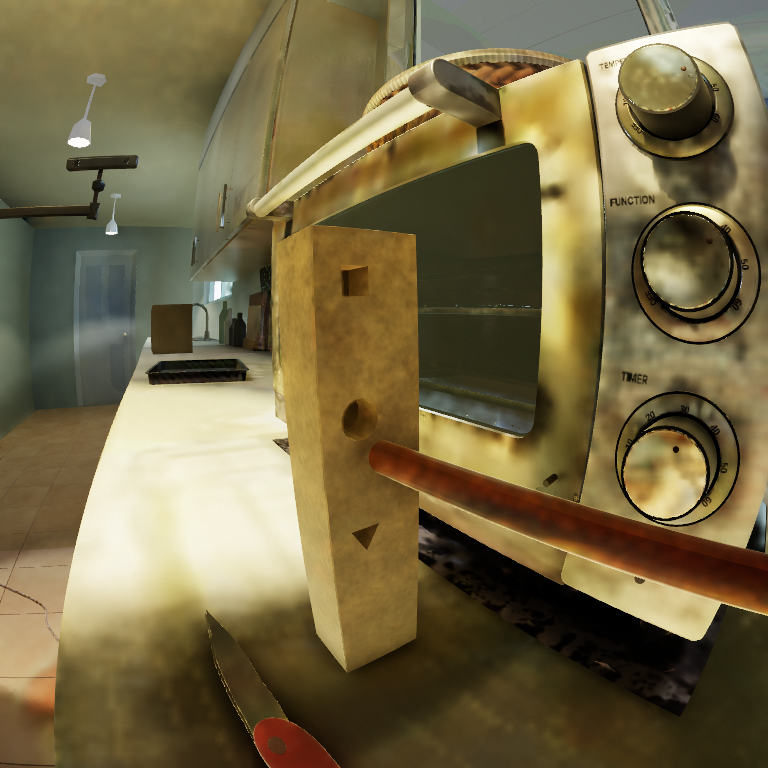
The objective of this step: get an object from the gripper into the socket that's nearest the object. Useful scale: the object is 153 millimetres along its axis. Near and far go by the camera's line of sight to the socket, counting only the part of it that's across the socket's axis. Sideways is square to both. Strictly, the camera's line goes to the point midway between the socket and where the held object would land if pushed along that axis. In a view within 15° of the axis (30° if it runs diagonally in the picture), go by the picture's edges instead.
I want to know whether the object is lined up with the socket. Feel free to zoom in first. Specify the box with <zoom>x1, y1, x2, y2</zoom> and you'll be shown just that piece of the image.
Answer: <zoom>330, 320, 490, 480</zoom>
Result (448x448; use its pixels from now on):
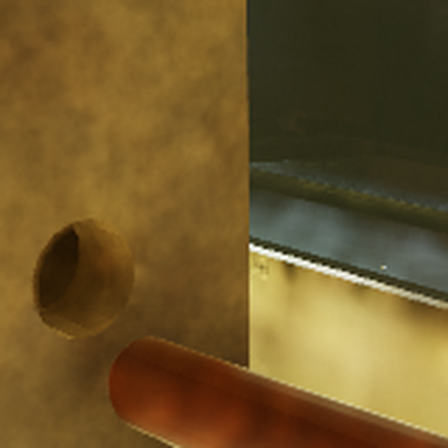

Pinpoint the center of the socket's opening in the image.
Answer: (84, 279)

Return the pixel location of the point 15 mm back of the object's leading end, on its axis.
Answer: (236, 416)

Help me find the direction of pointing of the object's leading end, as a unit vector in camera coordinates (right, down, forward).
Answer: [-0.61, -0.10, 0.78]

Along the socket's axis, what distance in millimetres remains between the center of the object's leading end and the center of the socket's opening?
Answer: 6 mm

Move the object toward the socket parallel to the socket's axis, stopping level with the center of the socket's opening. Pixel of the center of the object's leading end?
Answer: (102, 359)

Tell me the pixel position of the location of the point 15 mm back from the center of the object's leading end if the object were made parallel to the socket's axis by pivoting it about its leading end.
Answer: (228, 424)

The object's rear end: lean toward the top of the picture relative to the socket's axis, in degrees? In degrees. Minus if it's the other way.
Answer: 4

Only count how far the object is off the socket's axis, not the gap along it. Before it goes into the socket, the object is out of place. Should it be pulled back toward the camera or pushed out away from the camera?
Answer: Pulled back

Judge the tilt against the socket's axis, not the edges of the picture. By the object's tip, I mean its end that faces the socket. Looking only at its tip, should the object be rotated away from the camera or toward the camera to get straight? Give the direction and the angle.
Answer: Away from the camera, 2°

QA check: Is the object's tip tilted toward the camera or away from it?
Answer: The tip is tilted 2° toward the camera.

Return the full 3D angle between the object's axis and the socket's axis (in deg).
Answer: 4°
